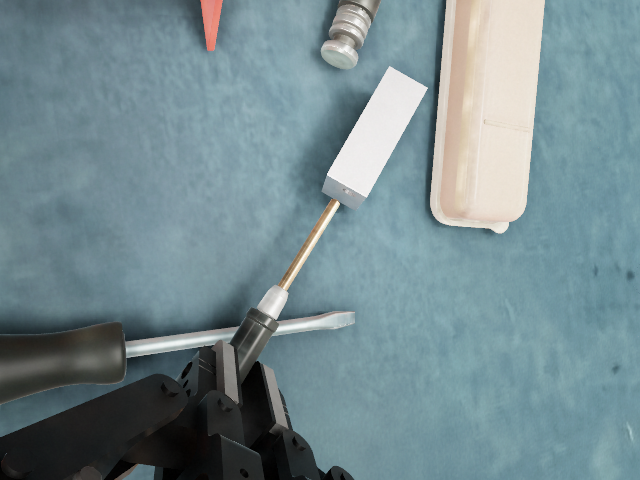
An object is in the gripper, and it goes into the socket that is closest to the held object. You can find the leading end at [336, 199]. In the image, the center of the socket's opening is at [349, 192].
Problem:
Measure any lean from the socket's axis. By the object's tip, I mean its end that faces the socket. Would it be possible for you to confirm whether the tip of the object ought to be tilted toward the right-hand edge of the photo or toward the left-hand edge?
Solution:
It ought to be tilted toward the left-hand edge.

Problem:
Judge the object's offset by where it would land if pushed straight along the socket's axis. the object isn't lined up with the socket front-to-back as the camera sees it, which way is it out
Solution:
back, away from the camera

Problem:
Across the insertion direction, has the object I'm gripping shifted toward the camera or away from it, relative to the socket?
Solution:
It has shifted away from the camera.

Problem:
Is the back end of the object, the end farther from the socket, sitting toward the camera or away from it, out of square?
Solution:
Toward the camera

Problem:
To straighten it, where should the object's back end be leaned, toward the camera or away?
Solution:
It should be leaned away from the camera.

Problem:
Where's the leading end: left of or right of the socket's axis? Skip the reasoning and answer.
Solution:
Left

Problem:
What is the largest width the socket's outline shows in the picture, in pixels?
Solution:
15 px

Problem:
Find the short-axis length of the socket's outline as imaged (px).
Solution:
4 px

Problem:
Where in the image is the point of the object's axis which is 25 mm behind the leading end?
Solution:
[306, 249]

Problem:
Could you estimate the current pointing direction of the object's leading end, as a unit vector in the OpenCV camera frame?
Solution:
[0.51, -0.83, 0.24]

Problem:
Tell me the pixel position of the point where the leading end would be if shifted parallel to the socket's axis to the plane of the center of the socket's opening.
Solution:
[341, 191]

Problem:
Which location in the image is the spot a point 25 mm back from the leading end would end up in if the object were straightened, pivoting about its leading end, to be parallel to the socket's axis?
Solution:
[307, 251]

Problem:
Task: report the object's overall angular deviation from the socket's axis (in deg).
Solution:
6°
